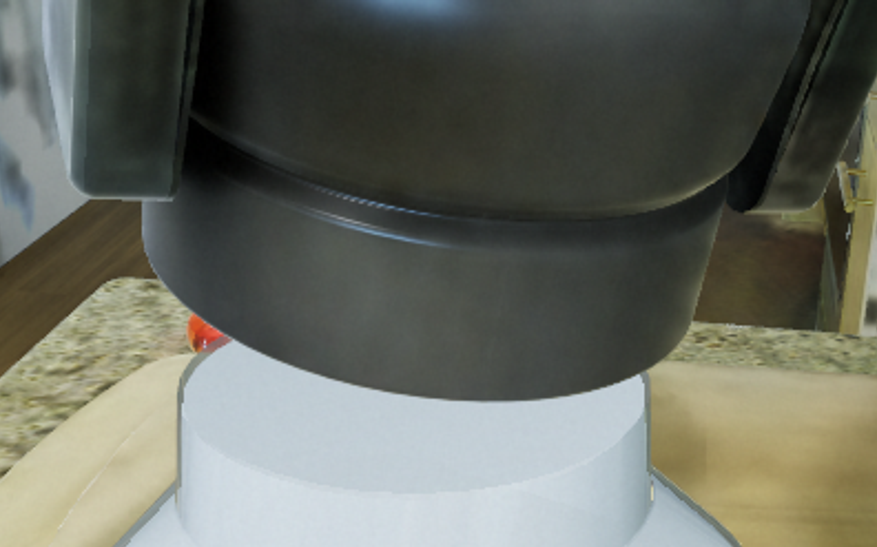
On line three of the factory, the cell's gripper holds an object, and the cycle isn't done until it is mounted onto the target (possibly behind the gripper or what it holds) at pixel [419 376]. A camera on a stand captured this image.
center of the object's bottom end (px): (426, 259)
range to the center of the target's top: 13.0 cm
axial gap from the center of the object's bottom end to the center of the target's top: 11.1 mm
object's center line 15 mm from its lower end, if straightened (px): (423, 86)
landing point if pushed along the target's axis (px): (428, 375)
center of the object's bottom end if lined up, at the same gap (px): (417, 260)
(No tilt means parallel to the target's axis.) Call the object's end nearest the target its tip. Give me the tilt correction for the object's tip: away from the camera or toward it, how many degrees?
Toward the camera, 5.8°
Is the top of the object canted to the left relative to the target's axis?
no
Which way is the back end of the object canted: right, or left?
It's canted right.
